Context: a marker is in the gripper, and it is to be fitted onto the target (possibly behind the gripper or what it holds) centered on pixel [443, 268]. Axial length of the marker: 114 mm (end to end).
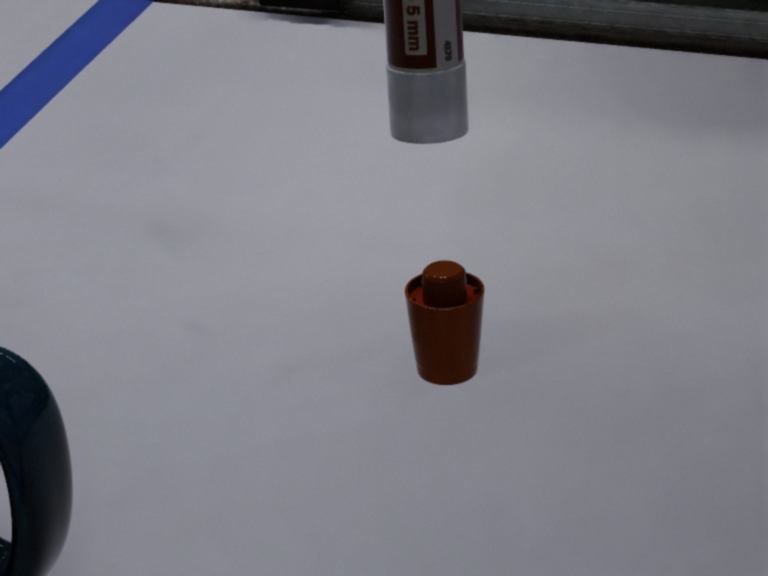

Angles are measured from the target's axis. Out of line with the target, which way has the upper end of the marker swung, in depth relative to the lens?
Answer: Away from the lens

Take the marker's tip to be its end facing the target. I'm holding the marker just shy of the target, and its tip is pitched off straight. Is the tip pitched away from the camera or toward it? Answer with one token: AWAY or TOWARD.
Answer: TOWARD

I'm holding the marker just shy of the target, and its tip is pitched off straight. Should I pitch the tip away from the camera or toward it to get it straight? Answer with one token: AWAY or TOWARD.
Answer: AWAY

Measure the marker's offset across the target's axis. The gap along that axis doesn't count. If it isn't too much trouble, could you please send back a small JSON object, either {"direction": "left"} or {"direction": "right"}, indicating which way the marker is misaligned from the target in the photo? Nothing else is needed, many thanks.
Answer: {"direction": "left"}

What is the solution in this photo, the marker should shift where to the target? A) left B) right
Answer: B

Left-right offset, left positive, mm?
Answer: 2 mm
